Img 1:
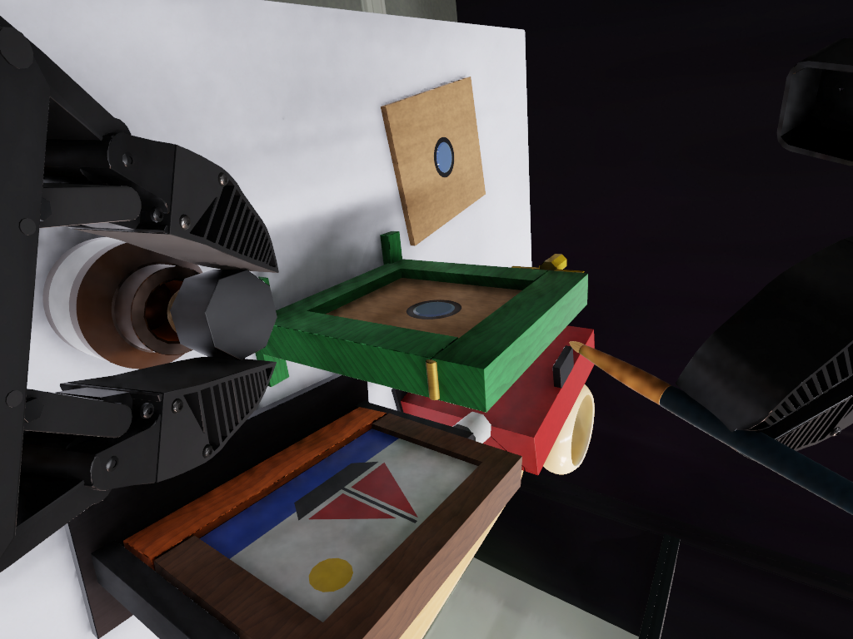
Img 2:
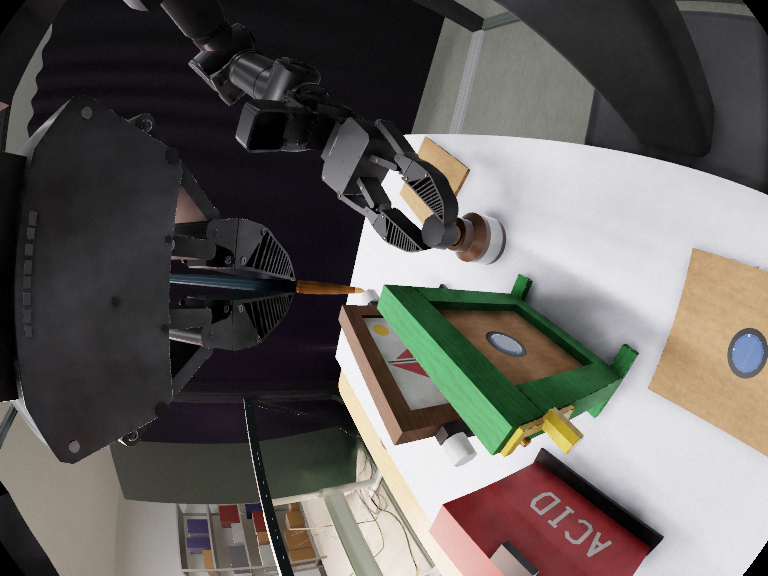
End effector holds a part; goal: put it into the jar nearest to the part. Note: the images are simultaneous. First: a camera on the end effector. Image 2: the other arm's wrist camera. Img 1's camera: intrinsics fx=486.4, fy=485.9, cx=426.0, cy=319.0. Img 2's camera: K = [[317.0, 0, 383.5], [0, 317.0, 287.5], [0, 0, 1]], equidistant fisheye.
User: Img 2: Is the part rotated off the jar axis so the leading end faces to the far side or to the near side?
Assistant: far side
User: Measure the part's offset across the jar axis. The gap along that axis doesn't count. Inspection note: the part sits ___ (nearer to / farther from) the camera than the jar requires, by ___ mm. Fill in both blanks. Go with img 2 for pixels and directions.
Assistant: Nearer to, 3 mm
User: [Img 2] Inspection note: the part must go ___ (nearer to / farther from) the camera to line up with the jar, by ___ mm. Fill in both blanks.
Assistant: Farther from, 3 mm
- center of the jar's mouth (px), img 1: [178, 311]
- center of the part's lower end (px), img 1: [190, 311]
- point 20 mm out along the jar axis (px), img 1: [209, 318]
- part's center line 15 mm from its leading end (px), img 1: [217, 313]
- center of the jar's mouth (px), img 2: [454, 233]
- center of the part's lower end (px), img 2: [453, 235]
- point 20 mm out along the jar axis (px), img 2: [438, 230]
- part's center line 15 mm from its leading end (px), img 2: [442, 232]
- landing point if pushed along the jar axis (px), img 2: [455, 235]
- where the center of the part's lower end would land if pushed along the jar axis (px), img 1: [186, 311]
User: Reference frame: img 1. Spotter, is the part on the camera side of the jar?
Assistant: No
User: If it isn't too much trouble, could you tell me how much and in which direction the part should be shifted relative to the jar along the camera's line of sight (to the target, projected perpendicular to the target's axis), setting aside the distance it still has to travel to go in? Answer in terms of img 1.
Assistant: 3 mm toward the camera
